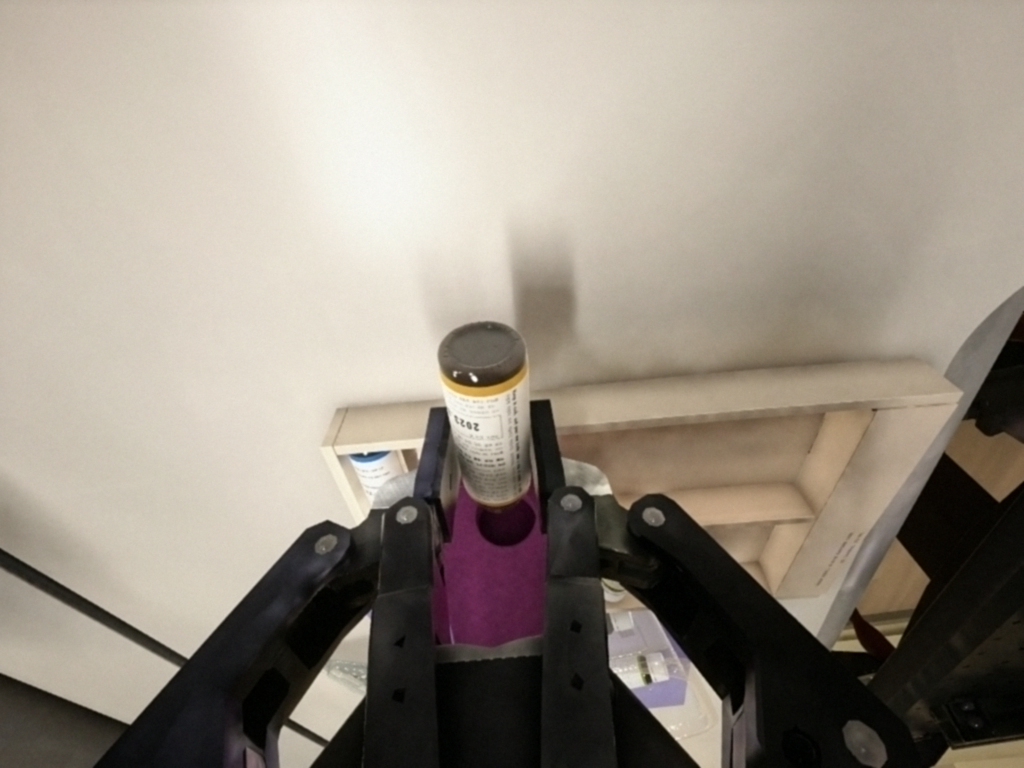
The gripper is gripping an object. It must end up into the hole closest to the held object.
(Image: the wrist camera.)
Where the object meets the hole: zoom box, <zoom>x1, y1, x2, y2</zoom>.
<zoom>350, 360, 690, 700</zoom>
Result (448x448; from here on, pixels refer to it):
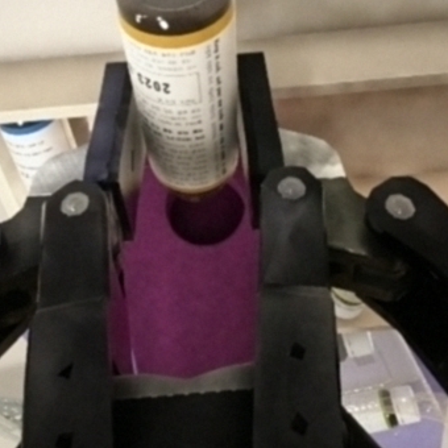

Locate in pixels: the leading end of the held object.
(196, 175)

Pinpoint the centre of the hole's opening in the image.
(204, 204)

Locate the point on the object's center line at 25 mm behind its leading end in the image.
(190, 121)

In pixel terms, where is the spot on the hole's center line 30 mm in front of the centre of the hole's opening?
(194, 165)

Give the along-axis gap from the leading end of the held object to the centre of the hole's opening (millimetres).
23.2

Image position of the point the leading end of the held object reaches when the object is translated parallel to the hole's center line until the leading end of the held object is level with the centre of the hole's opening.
(204, 205)

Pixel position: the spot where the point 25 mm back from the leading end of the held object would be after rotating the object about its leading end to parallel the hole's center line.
(186, 135)

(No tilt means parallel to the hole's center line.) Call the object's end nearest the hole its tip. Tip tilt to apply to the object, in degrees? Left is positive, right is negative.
-4°

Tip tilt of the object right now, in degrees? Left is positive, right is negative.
+4°

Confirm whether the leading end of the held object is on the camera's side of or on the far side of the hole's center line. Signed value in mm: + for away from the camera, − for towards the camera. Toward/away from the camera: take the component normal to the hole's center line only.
-0.1

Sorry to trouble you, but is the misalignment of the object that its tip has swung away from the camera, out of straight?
No

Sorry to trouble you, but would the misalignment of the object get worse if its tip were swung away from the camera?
No

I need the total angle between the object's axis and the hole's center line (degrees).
9
